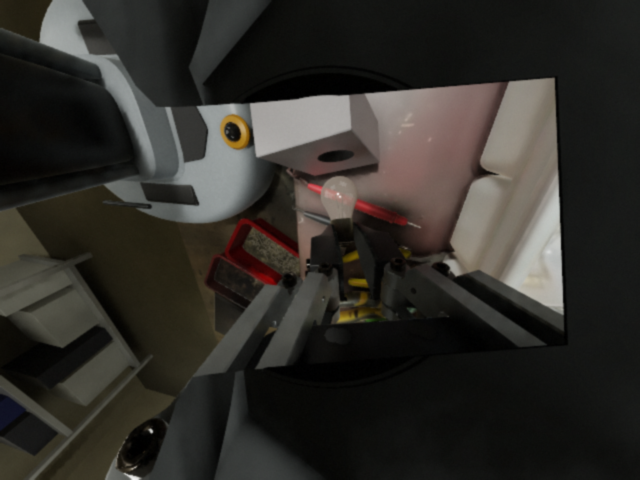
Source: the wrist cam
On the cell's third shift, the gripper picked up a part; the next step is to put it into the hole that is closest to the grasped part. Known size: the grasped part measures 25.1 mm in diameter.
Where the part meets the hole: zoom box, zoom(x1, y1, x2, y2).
zoom(220, 100, 410, 290)
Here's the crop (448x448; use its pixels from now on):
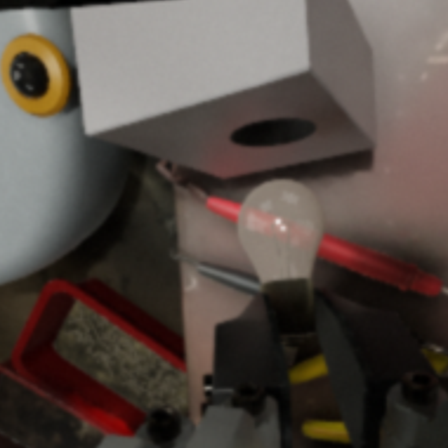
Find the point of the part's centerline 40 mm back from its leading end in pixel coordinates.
(289, 319)
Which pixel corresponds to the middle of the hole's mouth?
(272, 133)
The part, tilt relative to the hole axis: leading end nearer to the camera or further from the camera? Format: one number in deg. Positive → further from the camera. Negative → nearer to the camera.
8
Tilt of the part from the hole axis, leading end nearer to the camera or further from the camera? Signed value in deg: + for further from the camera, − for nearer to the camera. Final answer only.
8
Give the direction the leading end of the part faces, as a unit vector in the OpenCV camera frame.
[-0.09, -1.00, 0.03]
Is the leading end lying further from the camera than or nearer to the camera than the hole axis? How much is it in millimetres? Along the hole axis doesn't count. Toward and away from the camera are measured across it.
Hard to tell from this view: probably between 13.0 mm nearer and 3.0 mm nearer. I'd look again from closer, or from another side.
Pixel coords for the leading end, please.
(276, 182)
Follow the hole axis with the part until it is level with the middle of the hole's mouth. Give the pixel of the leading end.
(272, 128)
